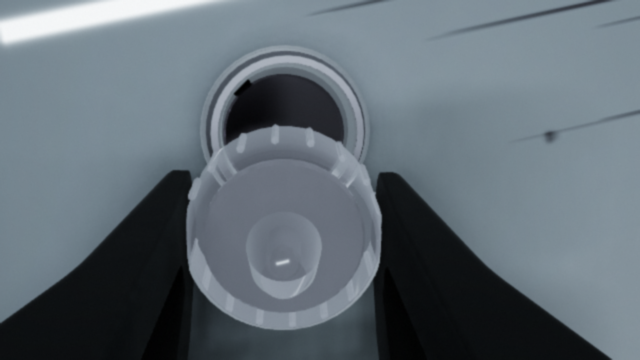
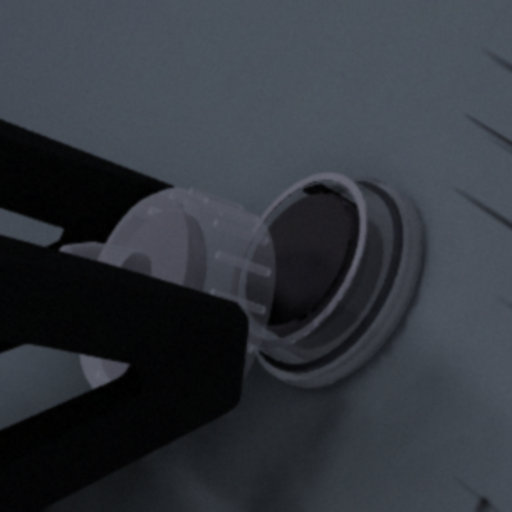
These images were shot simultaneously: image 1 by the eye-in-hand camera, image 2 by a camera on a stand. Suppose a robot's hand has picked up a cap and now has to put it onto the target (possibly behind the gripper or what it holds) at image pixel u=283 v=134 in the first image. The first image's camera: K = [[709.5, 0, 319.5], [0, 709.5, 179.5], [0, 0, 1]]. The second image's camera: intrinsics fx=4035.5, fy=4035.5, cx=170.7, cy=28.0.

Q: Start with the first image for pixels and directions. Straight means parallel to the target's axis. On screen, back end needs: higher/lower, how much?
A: Higher, 11°
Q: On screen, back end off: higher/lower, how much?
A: Lower, 11°
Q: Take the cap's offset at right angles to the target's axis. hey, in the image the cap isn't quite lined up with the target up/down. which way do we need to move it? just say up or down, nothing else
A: up
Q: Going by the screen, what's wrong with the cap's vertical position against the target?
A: It's low
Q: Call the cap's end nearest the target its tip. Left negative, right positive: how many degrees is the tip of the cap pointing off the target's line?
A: 3°
